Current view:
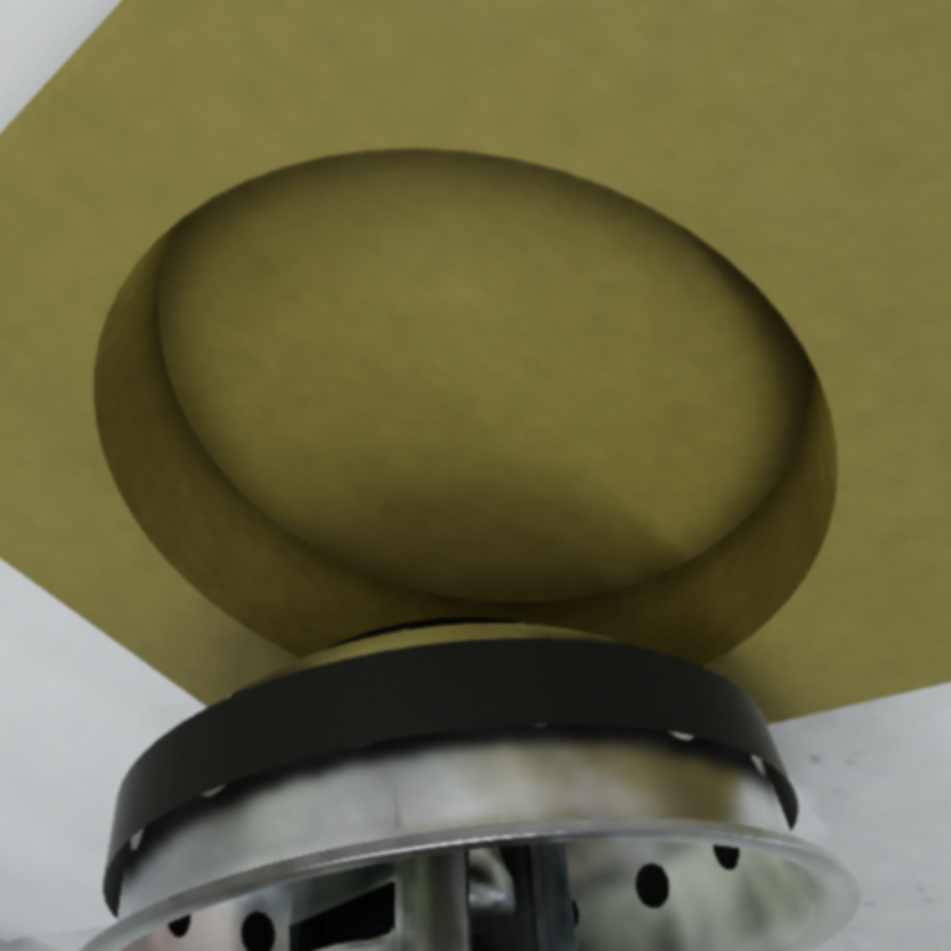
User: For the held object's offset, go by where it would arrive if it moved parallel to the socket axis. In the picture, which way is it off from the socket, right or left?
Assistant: right
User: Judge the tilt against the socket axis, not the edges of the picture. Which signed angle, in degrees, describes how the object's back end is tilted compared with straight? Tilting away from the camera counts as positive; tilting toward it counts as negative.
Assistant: +4°
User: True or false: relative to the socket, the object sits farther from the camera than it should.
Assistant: True
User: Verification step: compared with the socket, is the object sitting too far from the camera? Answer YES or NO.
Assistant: YES
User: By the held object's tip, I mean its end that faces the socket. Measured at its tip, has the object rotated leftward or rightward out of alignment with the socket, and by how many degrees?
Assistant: Leftward, 17°
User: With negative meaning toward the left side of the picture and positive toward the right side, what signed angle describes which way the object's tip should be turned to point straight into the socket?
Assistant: +17°
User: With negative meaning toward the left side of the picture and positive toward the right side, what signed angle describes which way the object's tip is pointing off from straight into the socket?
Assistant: -17°
